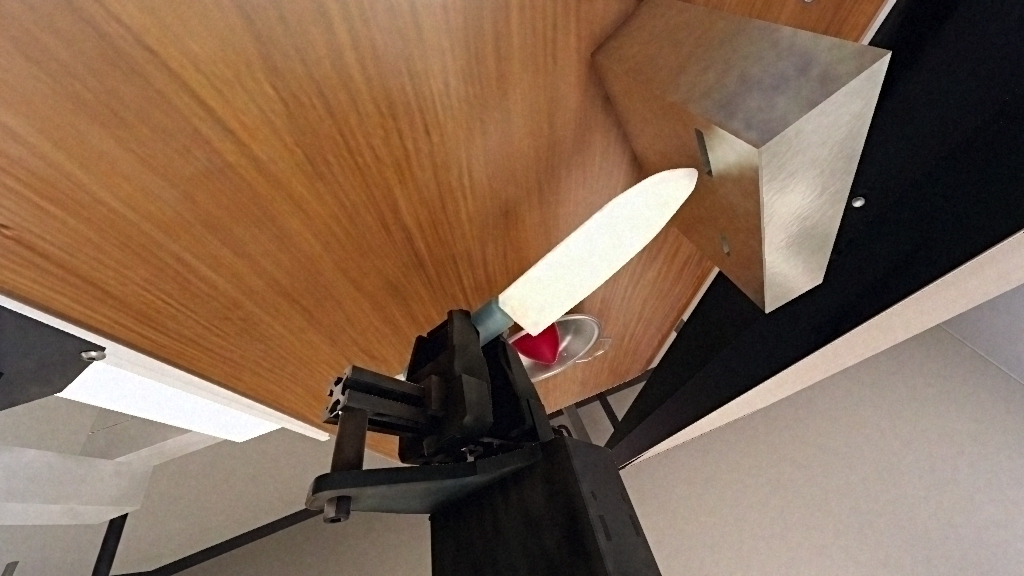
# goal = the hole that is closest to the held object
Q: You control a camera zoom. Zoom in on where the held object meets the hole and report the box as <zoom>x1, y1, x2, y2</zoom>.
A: <zoom>510, 90, 730, 310</zoom>
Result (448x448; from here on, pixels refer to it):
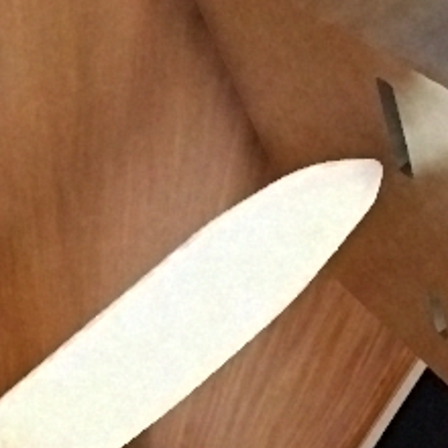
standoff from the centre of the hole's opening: 2 mm
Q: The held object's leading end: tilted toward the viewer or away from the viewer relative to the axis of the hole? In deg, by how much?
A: 1° away
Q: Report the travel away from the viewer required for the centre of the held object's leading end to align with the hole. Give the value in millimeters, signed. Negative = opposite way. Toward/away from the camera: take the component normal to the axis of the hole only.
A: -8
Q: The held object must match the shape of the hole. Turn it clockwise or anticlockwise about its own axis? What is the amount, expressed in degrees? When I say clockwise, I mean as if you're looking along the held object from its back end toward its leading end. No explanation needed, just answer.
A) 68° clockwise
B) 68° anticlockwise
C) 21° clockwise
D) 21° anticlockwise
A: C
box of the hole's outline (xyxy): [376, 77, 413, 179]
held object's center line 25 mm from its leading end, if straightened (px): (247, 266)
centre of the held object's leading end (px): (380, 165)
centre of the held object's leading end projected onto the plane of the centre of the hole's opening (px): (391, 157)
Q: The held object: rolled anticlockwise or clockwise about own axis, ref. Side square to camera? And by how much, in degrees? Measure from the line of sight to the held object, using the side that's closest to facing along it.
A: 31° clockwise
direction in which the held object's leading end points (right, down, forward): [0.75, -0.59, -0.31]
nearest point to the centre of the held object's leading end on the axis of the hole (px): (384, 140)
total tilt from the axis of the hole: 1°
